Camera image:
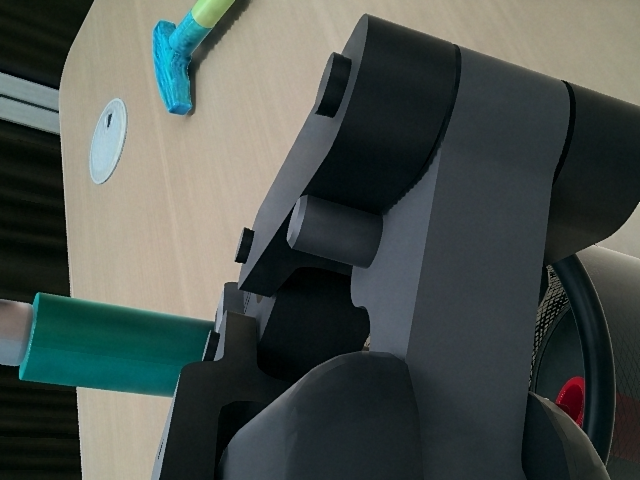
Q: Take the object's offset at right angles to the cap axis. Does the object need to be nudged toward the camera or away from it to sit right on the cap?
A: Away from it

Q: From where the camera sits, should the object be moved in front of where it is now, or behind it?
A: behind

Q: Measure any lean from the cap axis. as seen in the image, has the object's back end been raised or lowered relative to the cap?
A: it's been lowered.

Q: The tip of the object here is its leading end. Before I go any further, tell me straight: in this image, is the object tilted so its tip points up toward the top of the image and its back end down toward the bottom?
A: Yes

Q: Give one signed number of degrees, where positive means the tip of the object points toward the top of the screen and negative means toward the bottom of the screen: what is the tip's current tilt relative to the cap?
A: 8.7

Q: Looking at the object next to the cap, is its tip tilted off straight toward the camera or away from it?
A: Its tip is tilted off away from the camera.

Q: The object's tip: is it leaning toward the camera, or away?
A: away

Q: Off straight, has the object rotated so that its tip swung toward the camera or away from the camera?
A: Away from the camera

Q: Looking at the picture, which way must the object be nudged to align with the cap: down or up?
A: Up

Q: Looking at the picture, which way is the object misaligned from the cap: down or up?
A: Down

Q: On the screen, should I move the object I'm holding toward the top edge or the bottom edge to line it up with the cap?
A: top
